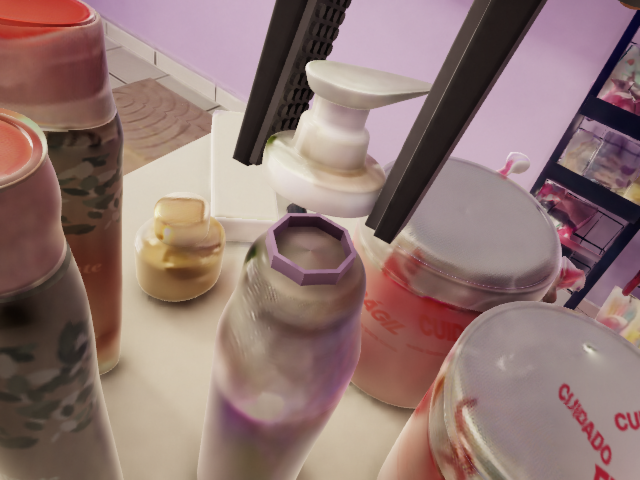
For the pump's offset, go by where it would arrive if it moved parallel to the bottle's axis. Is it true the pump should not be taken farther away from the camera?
No
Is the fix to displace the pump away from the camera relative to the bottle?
Yes
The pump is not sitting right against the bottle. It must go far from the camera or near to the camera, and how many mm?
Far from the camera, by 5.1 mm.
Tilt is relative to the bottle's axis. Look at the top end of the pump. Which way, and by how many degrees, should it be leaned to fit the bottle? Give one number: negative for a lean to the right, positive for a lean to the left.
+3.1°
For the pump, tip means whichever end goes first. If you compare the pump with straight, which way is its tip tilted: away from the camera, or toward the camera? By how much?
Toward the camera, 10.9 degrees
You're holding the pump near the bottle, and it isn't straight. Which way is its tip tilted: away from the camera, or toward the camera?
toward
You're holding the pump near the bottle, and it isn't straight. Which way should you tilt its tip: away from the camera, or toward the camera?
away
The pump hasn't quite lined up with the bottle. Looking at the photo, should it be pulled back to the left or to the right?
It should be pulled back to the right.
